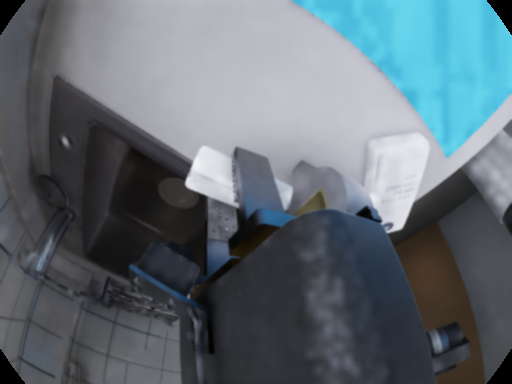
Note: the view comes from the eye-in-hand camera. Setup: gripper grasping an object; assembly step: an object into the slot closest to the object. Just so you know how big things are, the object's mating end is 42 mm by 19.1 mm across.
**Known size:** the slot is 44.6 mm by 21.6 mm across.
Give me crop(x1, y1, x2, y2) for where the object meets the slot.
crop(190, 90, 390, 290)
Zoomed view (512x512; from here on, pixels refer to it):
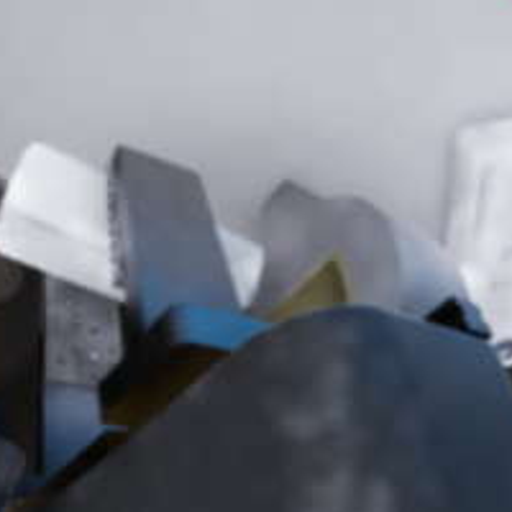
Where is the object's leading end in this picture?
(225, 292)
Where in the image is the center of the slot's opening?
(295, 321)
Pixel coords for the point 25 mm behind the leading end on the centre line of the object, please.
(151, 260)
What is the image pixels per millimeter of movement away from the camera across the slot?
1.8
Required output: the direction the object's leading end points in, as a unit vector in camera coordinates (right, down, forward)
[0.87, 0.38, 0.32]
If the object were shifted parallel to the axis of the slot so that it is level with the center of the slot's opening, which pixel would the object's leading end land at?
(292, 318)
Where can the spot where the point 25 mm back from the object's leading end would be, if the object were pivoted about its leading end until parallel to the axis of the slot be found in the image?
(150, 261)
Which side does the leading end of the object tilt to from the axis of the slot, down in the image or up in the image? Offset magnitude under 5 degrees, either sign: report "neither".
neither
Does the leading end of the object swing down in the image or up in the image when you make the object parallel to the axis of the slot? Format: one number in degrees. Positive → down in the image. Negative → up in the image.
-1.1
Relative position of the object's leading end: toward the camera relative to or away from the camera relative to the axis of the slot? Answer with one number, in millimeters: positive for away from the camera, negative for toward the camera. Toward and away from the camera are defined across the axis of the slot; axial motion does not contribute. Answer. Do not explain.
2.3
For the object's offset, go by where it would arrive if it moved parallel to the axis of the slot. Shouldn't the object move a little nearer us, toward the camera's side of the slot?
Yes
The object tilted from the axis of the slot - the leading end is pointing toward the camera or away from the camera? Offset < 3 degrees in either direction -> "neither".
neither
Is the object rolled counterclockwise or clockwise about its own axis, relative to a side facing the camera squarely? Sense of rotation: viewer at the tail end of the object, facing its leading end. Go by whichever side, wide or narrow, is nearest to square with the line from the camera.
Counterclockwise
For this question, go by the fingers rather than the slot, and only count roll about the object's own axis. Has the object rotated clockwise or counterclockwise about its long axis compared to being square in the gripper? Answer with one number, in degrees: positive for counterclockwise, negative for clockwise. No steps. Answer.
-26.5
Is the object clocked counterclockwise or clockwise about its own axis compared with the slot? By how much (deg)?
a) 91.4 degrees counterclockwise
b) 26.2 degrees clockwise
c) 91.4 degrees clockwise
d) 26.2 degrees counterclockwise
b
